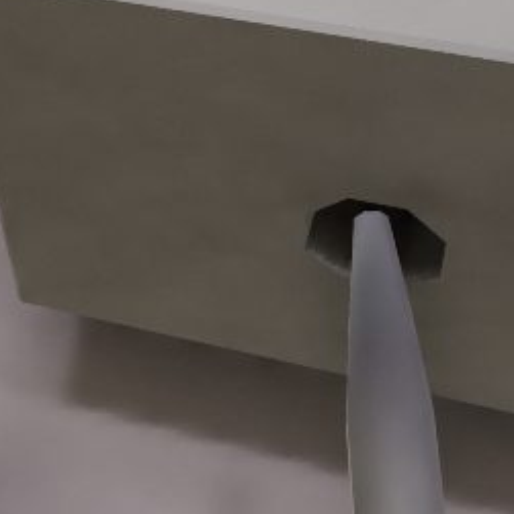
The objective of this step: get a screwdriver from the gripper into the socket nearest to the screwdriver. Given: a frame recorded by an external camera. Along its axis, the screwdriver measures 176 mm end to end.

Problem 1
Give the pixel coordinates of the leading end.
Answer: [370, 217]
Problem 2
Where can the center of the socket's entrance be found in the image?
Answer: [373, 246]
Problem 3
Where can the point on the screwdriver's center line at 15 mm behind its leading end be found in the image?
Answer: [386, 384]
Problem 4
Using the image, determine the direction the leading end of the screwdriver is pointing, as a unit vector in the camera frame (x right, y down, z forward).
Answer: [0.06, -0.81, 0.59]
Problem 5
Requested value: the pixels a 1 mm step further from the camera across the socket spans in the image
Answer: 6.8
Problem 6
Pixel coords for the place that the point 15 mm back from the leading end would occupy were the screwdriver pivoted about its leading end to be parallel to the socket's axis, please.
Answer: [329, 376]
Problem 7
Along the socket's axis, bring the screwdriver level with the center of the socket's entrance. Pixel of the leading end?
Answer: [380, 178]
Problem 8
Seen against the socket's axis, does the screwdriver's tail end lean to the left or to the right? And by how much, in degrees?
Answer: 16 degrees right
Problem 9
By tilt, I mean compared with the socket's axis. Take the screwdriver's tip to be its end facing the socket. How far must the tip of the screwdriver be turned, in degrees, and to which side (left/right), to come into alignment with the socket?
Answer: 16 degrees, right
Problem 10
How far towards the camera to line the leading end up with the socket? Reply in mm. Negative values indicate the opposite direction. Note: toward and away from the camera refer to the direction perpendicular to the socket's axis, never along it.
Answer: -9.4
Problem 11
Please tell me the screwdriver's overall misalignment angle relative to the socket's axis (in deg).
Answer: 16
